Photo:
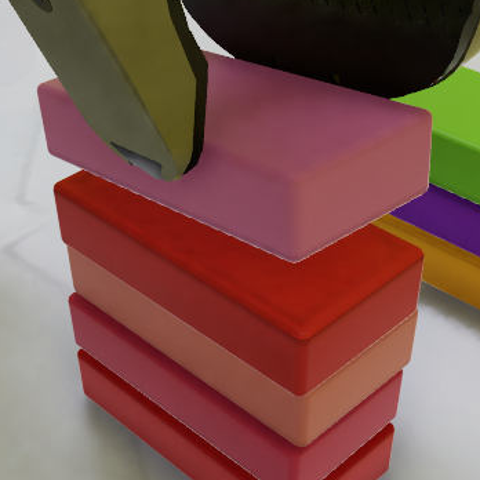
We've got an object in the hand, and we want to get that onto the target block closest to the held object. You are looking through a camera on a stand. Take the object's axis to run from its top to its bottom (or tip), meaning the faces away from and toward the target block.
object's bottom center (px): x=223, y=172
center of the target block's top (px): x=227, y=214
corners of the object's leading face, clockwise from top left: x=45, y=155, x=173, y=105, x=432, y=192, x=294, y=268
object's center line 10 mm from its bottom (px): x=218, y=112
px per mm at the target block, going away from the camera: 3.4
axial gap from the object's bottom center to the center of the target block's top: 8 mm
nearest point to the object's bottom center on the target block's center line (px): x=226, y=173
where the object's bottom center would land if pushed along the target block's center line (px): x=224, y=213
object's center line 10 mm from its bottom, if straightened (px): x=221, y=116
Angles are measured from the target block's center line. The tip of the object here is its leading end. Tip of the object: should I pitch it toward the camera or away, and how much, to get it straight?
Away, 8°
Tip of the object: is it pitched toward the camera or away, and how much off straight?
Toward, 8°
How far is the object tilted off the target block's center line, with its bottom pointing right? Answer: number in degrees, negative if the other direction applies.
3
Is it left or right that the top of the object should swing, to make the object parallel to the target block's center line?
right
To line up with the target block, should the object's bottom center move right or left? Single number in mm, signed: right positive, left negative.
1
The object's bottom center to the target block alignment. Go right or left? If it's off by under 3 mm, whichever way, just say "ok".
ok
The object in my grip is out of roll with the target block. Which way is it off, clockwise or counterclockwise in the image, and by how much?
Clockwise, by 2°.
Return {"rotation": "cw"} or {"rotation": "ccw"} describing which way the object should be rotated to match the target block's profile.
{"rotation": "ccw"}
